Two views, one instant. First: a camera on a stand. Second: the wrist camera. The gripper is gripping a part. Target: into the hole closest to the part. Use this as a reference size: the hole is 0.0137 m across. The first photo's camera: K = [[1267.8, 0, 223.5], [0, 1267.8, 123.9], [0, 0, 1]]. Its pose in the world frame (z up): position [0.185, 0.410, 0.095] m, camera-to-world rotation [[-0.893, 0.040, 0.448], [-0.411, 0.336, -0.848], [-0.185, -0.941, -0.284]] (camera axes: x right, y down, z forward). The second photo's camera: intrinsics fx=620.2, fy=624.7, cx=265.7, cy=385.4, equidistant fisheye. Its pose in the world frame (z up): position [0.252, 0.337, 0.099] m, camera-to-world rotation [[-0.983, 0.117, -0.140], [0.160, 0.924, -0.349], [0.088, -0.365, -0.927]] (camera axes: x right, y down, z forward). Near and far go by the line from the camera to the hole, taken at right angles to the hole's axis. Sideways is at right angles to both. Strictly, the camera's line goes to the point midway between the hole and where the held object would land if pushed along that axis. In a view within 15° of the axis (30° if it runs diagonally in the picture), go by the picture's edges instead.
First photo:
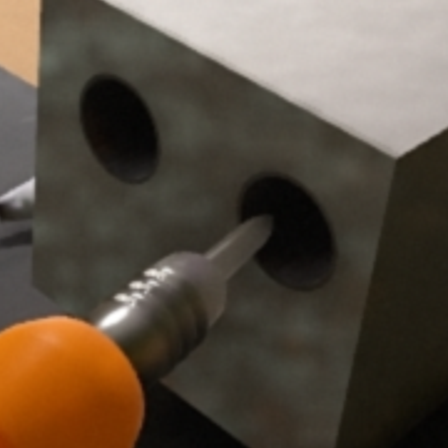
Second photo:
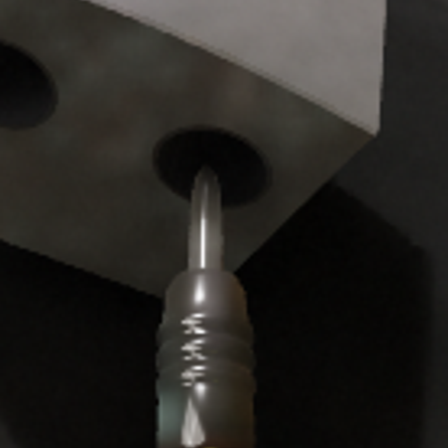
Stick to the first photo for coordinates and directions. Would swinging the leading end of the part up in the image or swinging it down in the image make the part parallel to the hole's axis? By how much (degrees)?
Down, 7°
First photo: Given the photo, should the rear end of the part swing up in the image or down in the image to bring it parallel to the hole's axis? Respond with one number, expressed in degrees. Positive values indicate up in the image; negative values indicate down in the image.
7
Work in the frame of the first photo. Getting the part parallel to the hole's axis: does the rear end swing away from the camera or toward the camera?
Away
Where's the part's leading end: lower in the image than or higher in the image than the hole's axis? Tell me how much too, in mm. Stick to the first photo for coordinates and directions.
Higher, 2.2 mm
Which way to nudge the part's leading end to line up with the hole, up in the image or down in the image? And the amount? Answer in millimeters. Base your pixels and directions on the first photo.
Down, 2.2 mm
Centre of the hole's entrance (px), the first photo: [285, 231]
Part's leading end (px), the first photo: [271, 218]
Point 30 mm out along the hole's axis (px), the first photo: [94, 348]
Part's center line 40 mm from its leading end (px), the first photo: [57, 404]
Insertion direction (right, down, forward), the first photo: [0.67, -0.33, 0.67]
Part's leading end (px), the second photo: [206, 166]
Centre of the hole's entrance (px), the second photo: [211, 169]
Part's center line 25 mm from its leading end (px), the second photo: [205, 364]
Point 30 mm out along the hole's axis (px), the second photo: [152, 399]
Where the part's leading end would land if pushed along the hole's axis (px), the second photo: [209, 156]
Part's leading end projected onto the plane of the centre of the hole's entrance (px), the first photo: [280, 213]
